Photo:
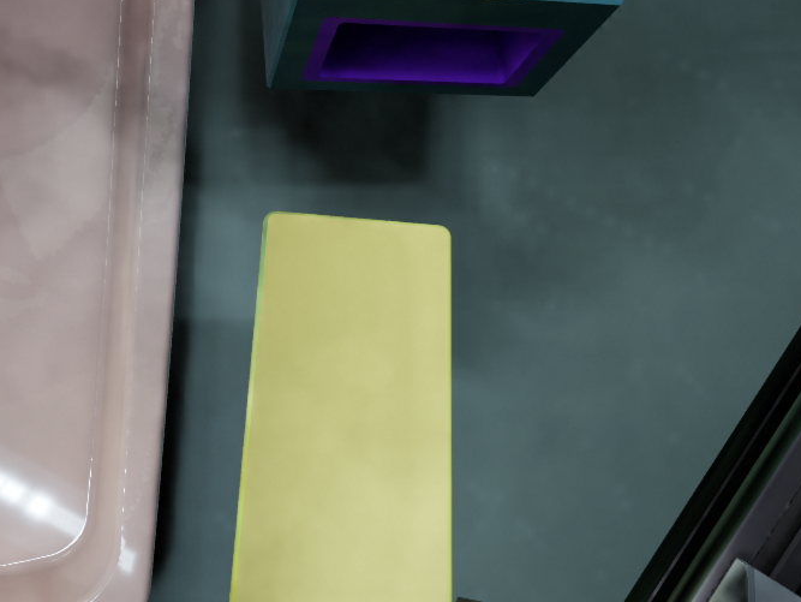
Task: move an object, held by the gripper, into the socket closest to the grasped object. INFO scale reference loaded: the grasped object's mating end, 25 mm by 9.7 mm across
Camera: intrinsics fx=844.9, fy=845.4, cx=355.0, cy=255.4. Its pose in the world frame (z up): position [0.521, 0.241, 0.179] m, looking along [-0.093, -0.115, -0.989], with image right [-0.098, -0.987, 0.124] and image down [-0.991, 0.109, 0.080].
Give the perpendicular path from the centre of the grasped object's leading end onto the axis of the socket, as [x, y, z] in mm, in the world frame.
[-0.4, -13.3, 0.7]
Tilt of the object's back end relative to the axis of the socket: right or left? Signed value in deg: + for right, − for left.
-7
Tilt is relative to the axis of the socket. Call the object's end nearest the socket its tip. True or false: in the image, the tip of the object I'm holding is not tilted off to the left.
True
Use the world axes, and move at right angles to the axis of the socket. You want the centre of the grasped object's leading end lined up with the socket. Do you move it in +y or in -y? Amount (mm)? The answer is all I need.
-y, 13.3 mm
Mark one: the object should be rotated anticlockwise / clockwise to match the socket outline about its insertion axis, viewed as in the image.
clockwise
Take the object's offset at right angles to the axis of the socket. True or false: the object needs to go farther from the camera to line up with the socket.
True
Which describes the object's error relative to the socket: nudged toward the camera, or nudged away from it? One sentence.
It's nudged toward the camera.
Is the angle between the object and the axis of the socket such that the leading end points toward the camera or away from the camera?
away
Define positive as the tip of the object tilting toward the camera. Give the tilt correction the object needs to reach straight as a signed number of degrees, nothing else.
7
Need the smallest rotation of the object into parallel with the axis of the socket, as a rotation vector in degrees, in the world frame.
[3, -6, 8]
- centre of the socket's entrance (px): [429, 55]
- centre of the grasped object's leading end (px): [354, 231]
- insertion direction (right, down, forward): [-0.09, -0.96, 0.27]
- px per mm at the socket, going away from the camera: 3.3
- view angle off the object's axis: 66°
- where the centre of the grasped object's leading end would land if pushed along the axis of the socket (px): [338, 61]
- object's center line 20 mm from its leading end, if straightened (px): [368, 376]
